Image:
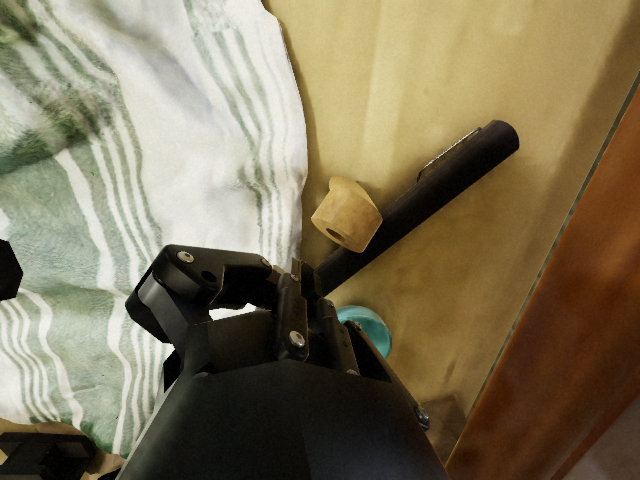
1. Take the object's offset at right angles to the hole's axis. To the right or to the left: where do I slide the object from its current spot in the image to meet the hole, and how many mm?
To the right, 6.0 mm

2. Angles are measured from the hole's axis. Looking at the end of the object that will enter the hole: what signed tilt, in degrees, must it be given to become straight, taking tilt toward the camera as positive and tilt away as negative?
6°

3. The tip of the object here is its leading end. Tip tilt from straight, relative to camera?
6° away from the camera.
